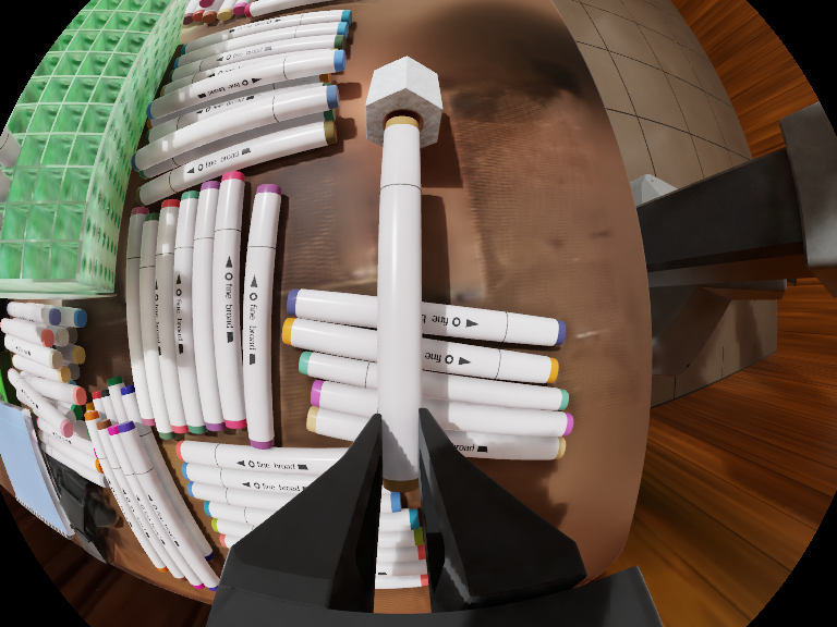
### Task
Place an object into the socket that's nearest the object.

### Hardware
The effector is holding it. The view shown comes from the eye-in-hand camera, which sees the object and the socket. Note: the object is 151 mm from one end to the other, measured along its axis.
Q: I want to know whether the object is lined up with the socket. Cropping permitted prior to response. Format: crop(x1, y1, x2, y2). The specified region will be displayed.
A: crop(320, 40, 510, 230)
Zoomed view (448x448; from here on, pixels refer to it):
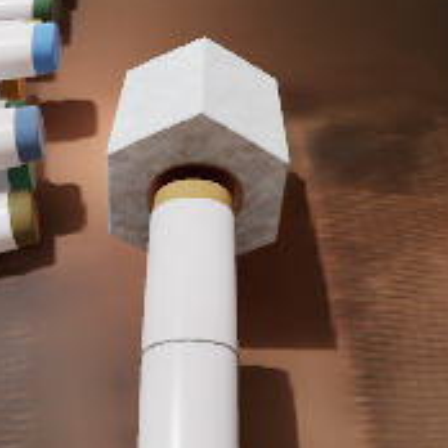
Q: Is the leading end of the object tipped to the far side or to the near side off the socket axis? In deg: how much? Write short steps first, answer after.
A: Leading end at (193, 198)
50 mm back along its center line: (188, 434)
If it were straight, that would be at (186, 377)
The difference has a component of 68.8 px to the far side
At about 4.35 px/mm, that's 68.8 / 4.35 = 15.8 mm
Its rear end leans asin(15.8 / 50) = 18° that way, so its leading end points to the near side
Answer: near side, 18°
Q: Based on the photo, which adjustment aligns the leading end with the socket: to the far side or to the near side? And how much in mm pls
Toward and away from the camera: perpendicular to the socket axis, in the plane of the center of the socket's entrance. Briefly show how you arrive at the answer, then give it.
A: Leading end at (193, 198), socket at (195, 198)
Gap along the axis ≈ 5.9 mm
Pushed straight in, it lands at (193, 183)
Its miss has a component of 14.5 px to the near side
Scale that way ≈ 4.14 px/mm
Offset = 14.5 / 4.14 = 3.5 mm
Answer: far side, 3.5 mm
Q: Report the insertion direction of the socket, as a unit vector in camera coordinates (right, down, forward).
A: [-0.02, -0.91, 0.41]
